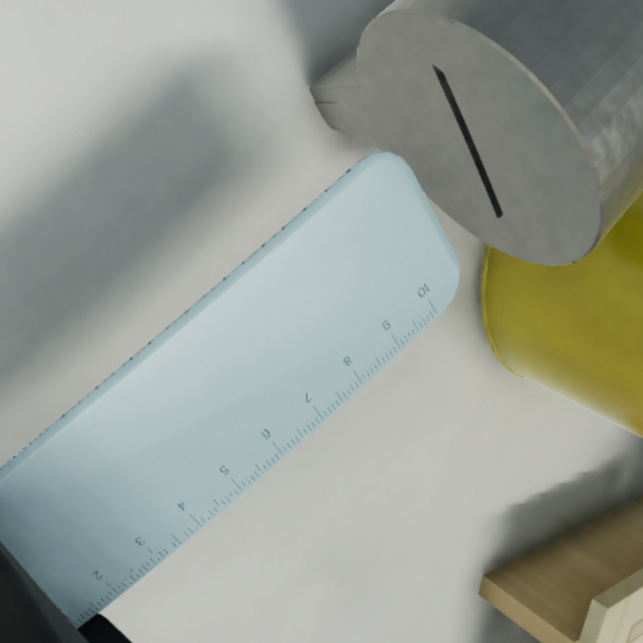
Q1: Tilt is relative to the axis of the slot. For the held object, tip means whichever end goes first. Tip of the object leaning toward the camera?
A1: Yes

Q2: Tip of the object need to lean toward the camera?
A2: No

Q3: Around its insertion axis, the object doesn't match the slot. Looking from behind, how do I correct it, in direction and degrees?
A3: Clockwise by 2°

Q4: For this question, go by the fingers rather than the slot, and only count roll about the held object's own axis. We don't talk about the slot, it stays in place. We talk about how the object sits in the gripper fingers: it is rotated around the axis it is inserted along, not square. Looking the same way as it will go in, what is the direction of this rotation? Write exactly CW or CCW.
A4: CCW

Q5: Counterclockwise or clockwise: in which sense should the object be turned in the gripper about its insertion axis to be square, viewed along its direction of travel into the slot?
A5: Clockwise

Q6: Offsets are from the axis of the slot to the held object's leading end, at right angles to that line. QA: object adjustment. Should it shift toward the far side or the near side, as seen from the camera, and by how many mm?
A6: Far side, 4.0 mm

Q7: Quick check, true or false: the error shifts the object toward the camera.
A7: True

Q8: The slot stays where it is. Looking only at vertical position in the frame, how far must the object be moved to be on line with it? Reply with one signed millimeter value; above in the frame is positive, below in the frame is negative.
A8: +4.4 mm
